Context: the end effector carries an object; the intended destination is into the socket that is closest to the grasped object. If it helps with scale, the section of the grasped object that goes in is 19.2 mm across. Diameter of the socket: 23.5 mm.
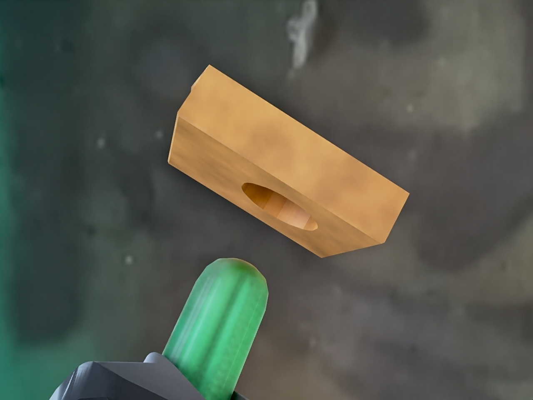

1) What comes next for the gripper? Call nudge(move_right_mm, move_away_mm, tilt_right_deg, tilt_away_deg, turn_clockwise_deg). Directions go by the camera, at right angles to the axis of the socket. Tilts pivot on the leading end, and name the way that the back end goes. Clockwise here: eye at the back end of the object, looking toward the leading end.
nudge(0.4, -0.1, -6, 11, 0)
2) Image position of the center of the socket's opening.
[279, 207]
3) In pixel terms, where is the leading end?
[243, 264]
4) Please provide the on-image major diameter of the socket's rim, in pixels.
86
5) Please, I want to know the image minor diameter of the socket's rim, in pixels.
22
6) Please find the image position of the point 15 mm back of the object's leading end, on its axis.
[221, 316]
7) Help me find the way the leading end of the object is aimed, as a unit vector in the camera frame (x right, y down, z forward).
[0.36, -0.83, 0.43]
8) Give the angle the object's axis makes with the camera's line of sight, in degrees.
71.1
